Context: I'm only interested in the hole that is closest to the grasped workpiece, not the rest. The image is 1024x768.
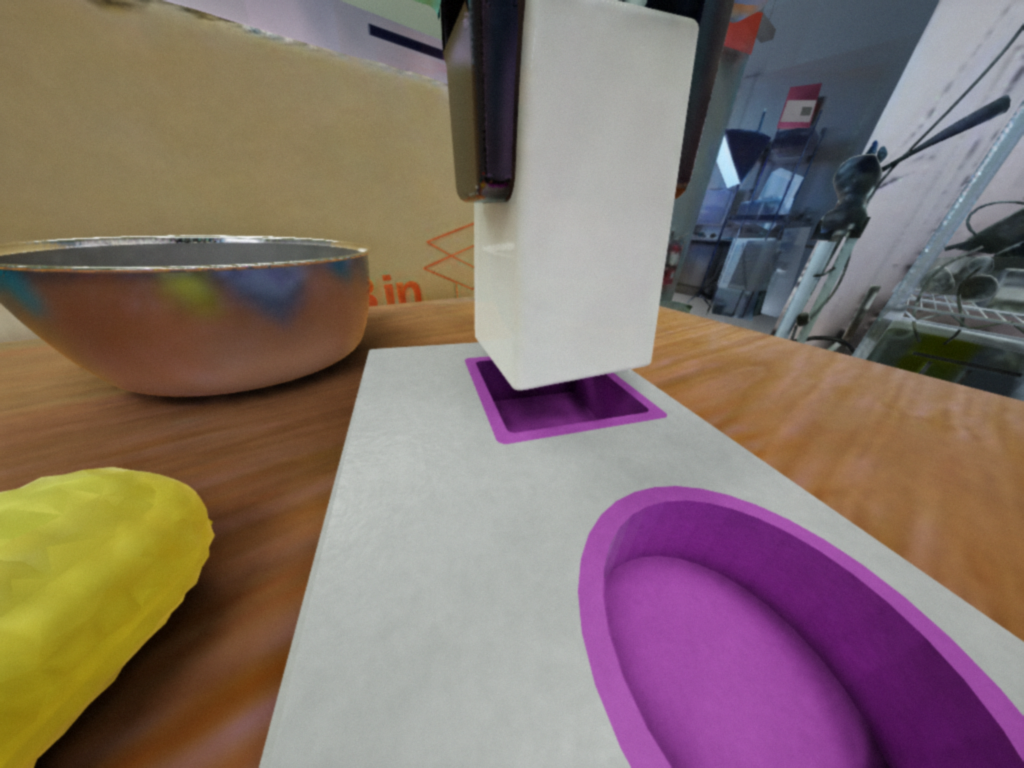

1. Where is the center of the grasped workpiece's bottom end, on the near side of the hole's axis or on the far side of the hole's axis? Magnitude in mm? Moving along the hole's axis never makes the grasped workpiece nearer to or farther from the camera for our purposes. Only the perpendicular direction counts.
Far side, 1.9 mm
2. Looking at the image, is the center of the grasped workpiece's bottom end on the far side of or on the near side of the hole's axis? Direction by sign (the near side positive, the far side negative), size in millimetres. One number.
-1.9
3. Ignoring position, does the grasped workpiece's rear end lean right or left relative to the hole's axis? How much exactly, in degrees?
Left, 4°
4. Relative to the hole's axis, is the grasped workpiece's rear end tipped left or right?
Left
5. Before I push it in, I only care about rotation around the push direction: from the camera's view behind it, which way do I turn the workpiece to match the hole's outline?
Clockwise
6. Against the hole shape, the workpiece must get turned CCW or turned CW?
CW
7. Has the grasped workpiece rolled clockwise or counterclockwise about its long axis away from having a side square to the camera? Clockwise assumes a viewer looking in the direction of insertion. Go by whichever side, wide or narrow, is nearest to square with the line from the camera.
Counterclockwise
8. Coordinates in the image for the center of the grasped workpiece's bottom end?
[553, 350]
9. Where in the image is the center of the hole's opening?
[552, 383]
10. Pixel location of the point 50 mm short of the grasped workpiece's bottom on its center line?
[568, 98]
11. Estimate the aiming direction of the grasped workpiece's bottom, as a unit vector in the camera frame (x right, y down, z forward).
[0.01, 0.87, 0.49]
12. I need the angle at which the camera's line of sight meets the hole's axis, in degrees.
62°
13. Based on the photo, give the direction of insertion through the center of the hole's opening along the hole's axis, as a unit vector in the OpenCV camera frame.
[-0.05, 0.87, 0.49]
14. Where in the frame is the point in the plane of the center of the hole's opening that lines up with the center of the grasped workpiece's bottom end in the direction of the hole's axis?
[549, 379]
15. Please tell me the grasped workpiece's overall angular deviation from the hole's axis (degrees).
4°
